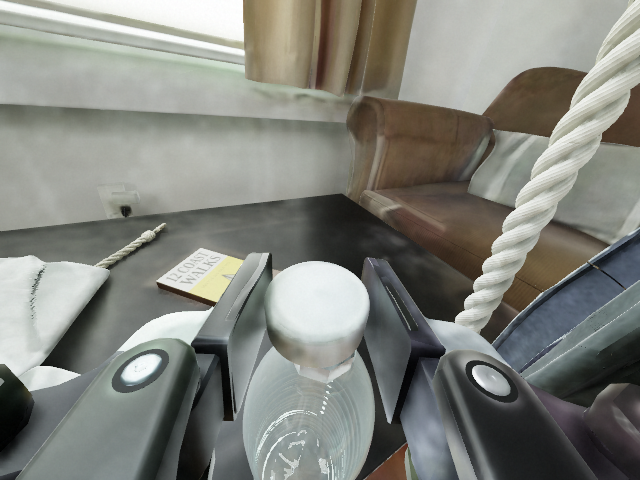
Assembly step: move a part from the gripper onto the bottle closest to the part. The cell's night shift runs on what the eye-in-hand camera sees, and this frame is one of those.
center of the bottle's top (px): [323, 333]
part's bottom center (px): [315, 319]
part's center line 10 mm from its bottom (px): [317, 296]
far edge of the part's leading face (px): [322, 285]
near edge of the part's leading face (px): [306, 367]
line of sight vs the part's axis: 36.5°
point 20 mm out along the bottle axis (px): [331, 293]

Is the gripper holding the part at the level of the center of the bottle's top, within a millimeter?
no
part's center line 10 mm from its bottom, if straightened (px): [319, 296]
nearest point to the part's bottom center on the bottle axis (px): [327, 313]
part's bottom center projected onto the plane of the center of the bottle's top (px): [312, 339]

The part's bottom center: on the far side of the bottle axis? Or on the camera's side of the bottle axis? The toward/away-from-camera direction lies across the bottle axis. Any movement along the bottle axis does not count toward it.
camera's side

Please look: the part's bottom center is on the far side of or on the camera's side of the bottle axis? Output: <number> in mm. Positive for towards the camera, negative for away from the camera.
2.8

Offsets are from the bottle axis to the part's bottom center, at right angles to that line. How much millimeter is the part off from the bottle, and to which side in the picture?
3.3 mm to the left

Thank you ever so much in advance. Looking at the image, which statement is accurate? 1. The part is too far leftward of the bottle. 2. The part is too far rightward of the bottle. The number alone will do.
1

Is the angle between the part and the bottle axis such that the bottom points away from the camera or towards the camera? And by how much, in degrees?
1.0° away
